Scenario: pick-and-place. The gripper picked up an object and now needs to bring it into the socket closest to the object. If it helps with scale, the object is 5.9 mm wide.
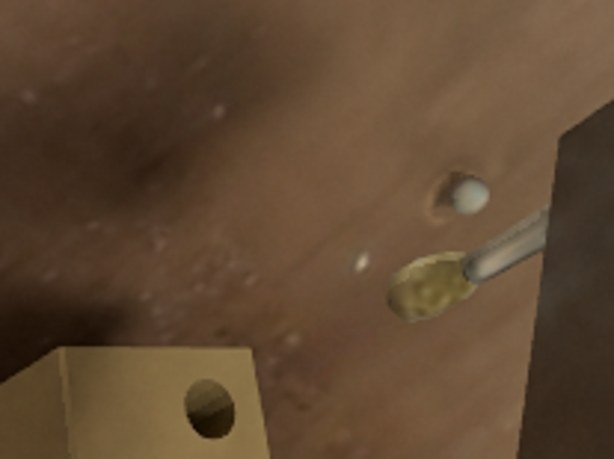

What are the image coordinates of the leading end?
(395, 304)
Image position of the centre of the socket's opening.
(210, 409)
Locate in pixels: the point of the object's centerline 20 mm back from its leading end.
(538, 221)
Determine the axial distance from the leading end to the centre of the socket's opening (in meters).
0.0277 m
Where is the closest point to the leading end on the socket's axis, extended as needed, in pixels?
(385, 307)
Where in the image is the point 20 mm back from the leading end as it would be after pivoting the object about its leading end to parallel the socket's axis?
(537, 222)
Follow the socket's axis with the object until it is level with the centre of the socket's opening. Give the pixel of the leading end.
(221, 405)
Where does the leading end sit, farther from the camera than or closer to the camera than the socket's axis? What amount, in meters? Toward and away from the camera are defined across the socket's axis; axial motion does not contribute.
Farther, 0.0016 m
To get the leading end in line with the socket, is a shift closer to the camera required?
Yes
